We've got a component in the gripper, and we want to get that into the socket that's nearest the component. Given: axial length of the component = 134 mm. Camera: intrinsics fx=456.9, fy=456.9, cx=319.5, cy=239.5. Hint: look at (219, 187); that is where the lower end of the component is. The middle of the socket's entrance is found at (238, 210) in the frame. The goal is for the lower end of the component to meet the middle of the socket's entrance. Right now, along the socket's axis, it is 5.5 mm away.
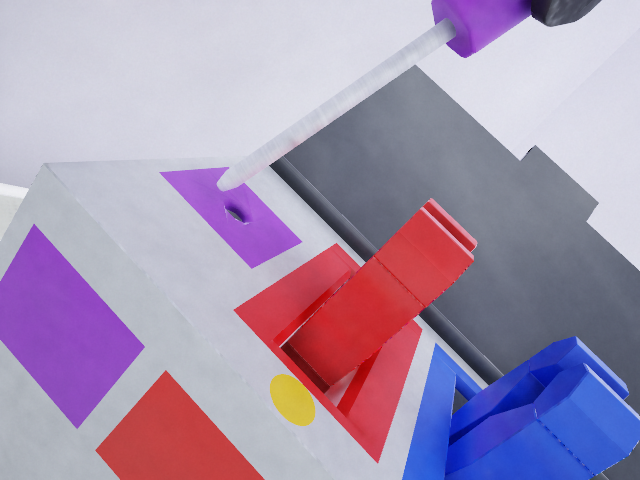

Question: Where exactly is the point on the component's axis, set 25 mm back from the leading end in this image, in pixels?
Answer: (299, 132)

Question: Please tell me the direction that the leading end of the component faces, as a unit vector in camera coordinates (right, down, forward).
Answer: [-0.83, 0.56, 0.07]

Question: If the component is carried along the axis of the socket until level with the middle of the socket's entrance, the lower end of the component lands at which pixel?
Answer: (207, 203)

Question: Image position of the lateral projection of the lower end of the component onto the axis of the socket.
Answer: (249, 196)

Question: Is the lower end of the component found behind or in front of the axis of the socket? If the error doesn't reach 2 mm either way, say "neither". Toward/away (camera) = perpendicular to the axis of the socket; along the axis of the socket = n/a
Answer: In front

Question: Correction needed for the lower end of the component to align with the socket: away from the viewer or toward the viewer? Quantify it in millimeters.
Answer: 7.8 mm away

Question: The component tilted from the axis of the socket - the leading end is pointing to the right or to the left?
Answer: Left

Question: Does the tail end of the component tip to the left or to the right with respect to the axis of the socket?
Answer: Right

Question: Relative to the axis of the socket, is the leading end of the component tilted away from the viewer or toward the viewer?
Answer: Toward

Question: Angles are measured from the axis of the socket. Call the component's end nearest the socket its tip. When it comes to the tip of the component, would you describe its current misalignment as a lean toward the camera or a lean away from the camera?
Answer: Toward
